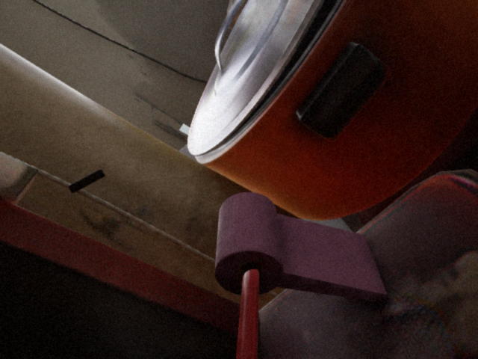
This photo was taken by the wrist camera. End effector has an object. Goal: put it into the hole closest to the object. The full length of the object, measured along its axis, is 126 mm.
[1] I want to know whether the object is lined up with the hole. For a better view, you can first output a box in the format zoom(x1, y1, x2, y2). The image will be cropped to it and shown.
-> zoom(140, 139, 360, 359)
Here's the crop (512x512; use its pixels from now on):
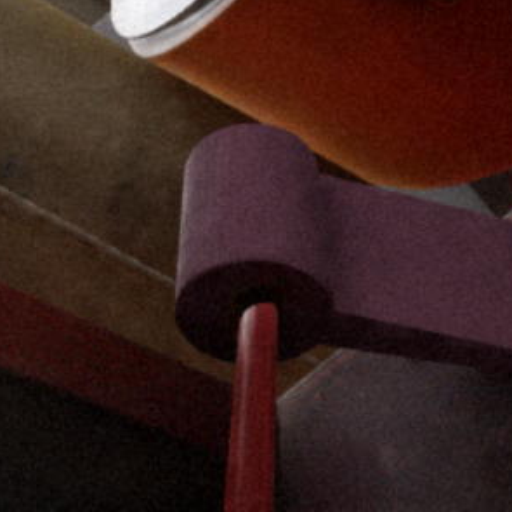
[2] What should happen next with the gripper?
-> Tilt the object's rear end 4° to the right and 7° toward the viewer, pivoting on its leading end. Shift the object 0.0107 m away from the viewer. Then slide it straight in.
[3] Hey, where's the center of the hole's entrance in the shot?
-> [254, 315]
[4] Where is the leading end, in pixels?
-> [257, 318]
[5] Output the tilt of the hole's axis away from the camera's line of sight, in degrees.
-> 50°
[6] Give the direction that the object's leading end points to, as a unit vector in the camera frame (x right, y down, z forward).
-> [0.06, -0.68, 0.73]
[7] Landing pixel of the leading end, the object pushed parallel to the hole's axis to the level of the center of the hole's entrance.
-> [257, 280]
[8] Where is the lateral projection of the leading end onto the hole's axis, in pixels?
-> [255, 353]
